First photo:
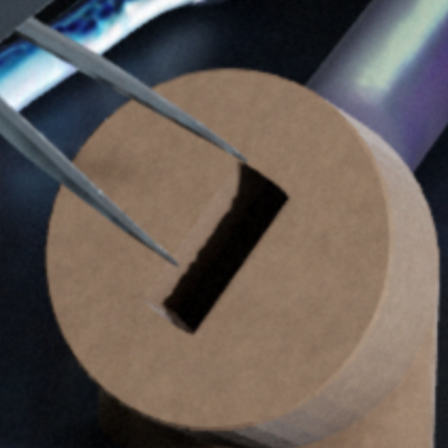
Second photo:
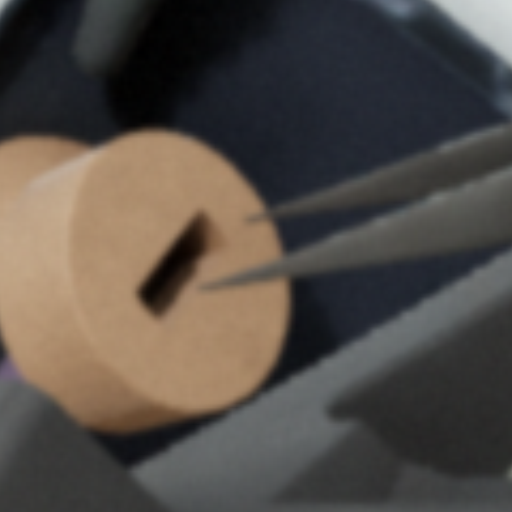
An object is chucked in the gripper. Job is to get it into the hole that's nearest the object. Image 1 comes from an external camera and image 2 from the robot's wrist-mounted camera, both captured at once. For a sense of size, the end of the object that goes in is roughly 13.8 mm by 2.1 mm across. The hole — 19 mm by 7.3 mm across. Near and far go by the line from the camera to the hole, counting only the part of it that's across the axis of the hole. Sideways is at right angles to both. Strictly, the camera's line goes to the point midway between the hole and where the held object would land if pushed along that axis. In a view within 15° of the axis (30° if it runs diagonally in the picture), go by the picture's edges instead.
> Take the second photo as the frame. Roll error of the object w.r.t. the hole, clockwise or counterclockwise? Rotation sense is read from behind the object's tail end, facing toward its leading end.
Counterclockwise
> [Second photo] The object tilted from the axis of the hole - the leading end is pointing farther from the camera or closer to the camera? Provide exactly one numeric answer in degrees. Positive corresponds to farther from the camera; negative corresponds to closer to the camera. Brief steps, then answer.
Leading end at (222,254)
30 mm back along its center line: (393,211)
If it were straight, that would be at (390,192)
The difference has a component of 2.9 px closer to the camera
At about 5.41 px/mm, that's 2.9 / 5.41 = 0.5 mm
Its tail end leans asin(0.5 / 30) = 1° that way, so its leading end points farther from the camera
Answer: 1
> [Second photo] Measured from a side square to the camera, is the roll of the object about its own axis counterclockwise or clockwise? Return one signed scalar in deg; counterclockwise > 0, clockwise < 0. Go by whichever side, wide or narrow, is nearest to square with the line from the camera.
32
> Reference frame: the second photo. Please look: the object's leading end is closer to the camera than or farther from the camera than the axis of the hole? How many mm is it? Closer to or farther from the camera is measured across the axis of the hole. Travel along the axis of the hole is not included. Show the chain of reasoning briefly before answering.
The second photo: leading end at (222,254), hole at (184,268)
The first photo: leading end at (211,212), hole at (215,248)
Let g be the gap along the axis, d the offset away from the second photo's camera, and s the offset downward in the second photo
s ≈ -0.1 mm
In the second photo it looks 5.2 mm out along the axis: 0.67 g + 0.74 d = 5.2
In the first photo it looks -3.1 mm across the axis (down is positive): 0.83 d - 0.55 s = -3.1
Solving: g = 12.0 mm, d = -3.8 mm
Answer: Closer, 3.8 mm
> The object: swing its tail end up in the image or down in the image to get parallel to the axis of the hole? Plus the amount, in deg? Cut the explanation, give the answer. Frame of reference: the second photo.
Up, 4 degrees
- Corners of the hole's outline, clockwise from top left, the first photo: (240,158), (291,195), (191,337), (141,300)
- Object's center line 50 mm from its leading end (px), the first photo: (46,92)
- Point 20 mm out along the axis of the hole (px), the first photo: (157,217)
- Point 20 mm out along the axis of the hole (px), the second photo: (282,232)
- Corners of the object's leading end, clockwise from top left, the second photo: (244,218), (247,222), (199,292), (195,288)
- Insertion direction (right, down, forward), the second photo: [-0.78, 0.32, 0.54]
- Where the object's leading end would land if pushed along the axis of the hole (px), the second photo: (165,275)
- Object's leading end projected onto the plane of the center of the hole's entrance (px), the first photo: (245,230)
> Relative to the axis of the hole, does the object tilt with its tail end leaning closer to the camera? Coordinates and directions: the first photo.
No
